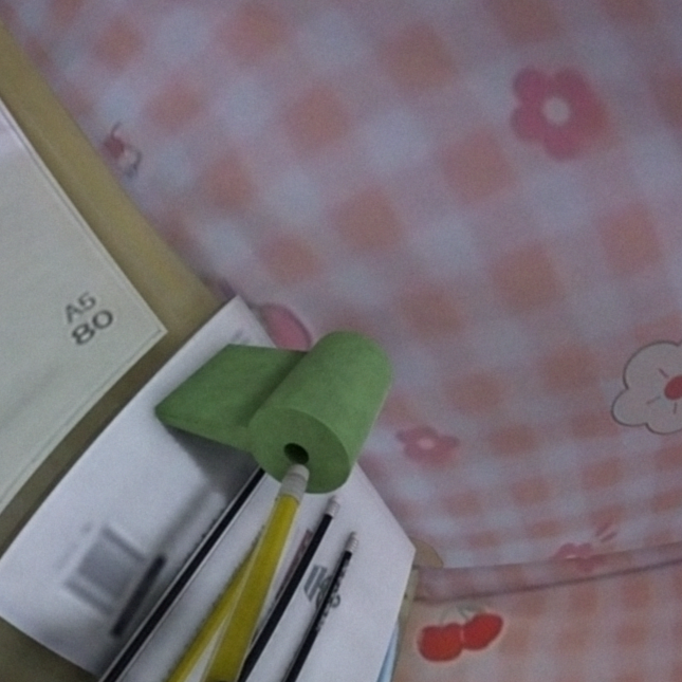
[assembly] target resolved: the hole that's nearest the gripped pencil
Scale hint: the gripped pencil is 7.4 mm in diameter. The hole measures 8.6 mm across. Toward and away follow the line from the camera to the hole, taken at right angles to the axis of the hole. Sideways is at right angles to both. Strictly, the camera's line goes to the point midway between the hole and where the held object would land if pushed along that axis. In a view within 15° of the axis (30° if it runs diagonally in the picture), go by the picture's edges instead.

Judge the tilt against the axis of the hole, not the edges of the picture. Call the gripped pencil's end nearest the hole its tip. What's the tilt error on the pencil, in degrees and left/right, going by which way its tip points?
7° left

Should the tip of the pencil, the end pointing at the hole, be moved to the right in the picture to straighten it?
Yes

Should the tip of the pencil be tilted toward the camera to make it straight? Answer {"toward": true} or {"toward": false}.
{"toward": true}

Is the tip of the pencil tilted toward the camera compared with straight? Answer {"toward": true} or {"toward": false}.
{"toward": false}

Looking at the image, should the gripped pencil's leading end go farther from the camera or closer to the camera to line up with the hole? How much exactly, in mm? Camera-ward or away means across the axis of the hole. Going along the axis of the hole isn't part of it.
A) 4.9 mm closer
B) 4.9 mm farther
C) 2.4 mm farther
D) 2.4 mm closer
A
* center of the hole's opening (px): (296, 454)
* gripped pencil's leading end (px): (299, 471)
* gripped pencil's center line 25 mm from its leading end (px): (277, 528)
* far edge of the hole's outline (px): (291, 461)
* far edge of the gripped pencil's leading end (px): (295, 477)
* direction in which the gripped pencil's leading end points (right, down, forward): [0.23, -0.50, 0.83]
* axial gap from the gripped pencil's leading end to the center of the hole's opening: 1.2 mm
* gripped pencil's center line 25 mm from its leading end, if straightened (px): (262, 530)
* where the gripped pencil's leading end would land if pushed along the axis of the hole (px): (300, 468)
